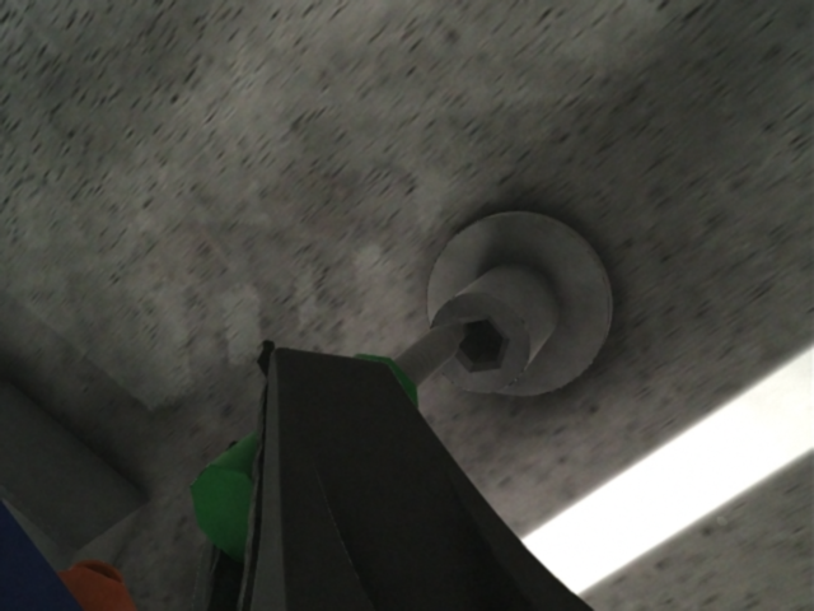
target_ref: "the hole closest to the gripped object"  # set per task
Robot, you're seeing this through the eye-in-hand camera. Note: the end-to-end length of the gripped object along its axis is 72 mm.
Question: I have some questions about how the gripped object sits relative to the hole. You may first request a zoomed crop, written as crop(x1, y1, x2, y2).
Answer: crop(340, 270, 510, 440)
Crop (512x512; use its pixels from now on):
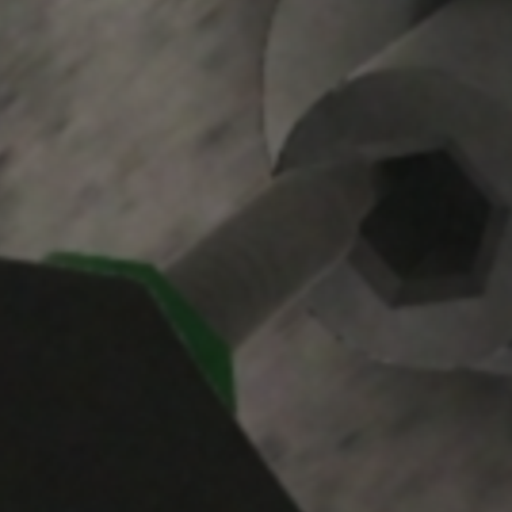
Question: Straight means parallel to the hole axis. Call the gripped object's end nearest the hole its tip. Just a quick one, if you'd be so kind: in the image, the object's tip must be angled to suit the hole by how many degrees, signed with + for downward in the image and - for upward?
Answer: +9°
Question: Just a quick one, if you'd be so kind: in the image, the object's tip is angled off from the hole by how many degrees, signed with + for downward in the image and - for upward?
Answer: -9°
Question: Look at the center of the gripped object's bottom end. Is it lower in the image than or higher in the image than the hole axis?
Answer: higher
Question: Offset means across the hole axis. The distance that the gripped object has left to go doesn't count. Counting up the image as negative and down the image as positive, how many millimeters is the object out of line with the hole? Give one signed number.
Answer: -3.9 mm
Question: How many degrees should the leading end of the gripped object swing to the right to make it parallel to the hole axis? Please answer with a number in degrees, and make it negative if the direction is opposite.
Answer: -9
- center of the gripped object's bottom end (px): [354, 178]
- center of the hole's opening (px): [417, 221]
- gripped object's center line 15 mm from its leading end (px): [253, 264]
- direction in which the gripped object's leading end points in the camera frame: [0.48, -0.35, 0.80]
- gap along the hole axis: 4.2 mm
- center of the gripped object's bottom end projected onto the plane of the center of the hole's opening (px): [371, 163]
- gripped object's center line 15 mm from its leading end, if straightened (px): [288, 236]
